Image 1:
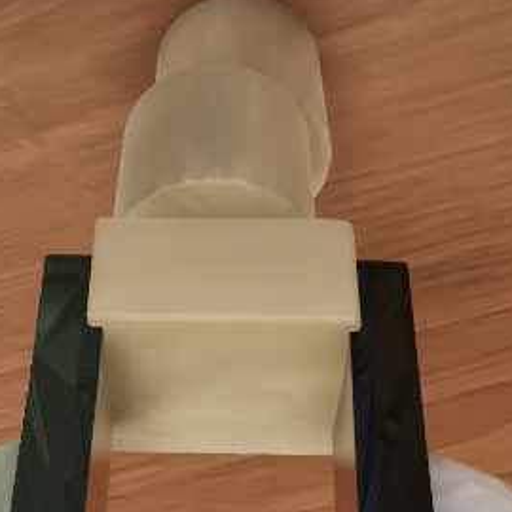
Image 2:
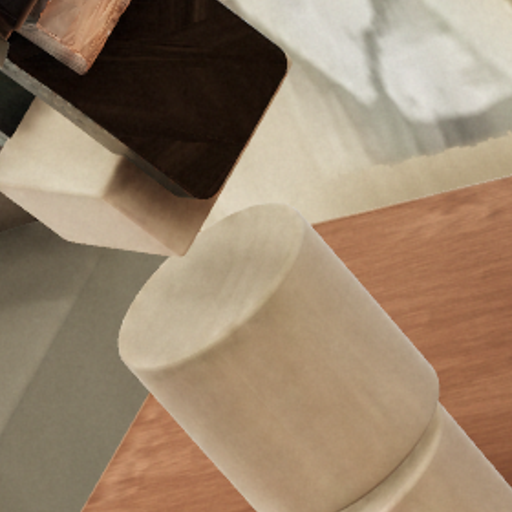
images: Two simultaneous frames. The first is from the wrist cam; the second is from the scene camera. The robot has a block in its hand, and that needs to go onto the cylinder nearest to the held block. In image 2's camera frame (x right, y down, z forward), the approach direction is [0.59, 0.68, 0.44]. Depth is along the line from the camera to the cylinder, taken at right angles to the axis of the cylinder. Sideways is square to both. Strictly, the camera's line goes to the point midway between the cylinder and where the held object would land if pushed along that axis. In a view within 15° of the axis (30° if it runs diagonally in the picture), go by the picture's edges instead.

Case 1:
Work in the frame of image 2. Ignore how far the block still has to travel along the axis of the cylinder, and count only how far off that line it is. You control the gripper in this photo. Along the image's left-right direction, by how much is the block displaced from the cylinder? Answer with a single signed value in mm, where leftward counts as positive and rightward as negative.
-8.3 mm
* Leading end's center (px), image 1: (225, 292)
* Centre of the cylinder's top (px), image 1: (212, 263)
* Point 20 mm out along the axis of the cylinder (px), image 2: (110, 172)

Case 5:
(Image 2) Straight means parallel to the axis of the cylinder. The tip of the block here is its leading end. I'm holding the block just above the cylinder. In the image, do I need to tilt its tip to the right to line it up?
No
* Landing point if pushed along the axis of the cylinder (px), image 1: (225, 216)
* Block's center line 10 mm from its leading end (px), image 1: (225, 359)
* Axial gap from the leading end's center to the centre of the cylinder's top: 15.3 mm
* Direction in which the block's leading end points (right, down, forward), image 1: [0.03, -0.76, 0.65]

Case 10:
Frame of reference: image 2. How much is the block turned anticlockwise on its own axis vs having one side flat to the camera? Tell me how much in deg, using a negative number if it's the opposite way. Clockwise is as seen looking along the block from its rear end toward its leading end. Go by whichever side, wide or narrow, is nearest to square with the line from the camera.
15
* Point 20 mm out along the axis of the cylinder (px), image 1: (211, 366)
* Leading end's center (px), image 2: (181, 151)
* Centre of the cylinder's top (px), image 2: (207, 282)

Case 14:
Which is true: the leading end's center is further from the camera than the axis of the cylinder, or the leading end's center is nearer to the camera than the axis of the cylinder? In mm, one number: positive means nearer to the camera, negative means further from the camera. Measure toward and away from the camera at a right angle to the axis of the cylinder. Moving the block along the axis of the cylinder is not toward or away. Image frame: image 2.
-1.1

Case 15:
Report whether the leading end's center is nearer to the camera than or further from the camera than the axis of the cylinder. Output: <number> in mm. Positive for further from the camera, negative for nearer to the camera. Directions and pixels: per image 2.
1.1

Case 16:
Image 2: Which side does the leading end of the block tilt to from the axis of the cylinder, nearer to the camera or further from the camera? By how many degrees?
Further, 4°

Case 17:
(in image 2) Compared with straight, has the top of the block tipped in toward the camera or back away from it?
It has tipped 4 degrees in toward the camera.
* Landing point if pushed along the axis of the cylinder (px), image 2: (255, 236)
